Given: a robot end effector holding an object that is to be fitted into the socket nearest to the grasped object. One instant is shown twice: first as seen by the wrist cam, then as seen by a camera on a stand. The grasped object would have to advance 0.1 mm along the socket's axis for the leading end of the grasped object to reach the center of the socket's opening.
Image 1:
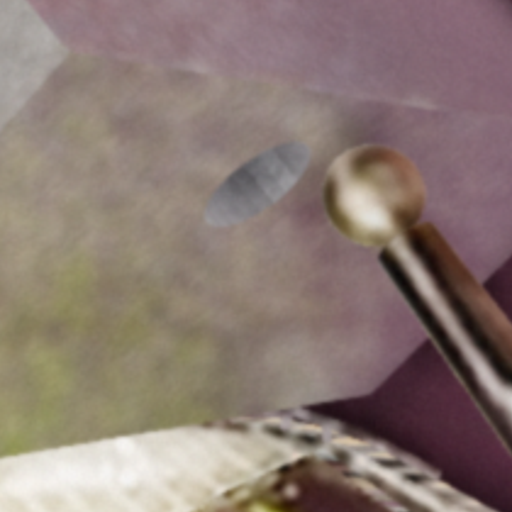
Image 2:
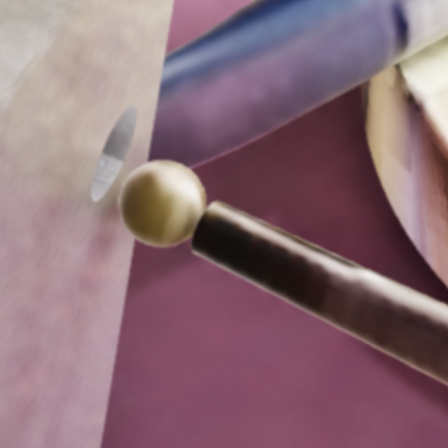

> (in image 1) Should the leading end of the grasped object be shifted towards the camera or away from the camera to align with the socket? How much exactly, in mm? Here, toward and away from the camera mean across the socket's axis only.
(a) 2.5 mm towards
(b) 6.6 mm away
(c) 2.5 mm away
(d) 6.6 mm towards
d
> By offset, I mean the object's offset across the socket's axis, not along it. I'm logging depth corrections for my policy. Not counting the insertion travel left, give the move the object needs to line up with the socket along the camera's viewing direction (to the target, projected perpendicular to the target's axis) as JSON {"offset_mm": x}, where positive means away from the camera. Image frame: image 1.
{"offset_mm": -6.6}
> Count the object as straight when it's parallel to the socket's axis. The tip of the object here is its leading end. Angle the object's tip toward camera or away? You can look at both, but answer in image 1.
away
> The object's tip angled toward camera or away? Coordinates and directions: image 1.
toward
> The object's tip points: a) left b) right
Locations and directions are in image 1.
b
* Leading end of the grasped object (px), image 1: x=344, y=155
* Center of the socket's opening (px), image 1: x=258, y=184
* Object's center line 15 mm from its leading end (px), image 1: x=438, y=280
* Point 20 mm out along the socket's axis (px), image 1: x=394, y=353
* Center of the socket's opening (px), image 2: x=114, y=153
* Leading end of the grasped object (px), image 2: x=124, y=185
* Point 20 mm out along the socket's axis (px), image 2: x=284, y=222
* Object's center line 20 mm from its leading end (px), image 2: x=285, y=262
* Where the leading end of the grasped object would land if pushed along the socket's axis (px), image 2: x=123, y=184
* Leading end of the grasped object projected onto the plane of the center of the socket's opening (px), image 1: x=343, y=154
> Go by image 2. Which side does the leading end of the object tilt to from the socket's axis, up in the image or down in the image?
Up
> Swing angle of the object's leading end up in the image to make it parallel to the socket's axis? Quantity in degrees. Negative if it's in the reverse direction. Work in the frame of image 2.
-3
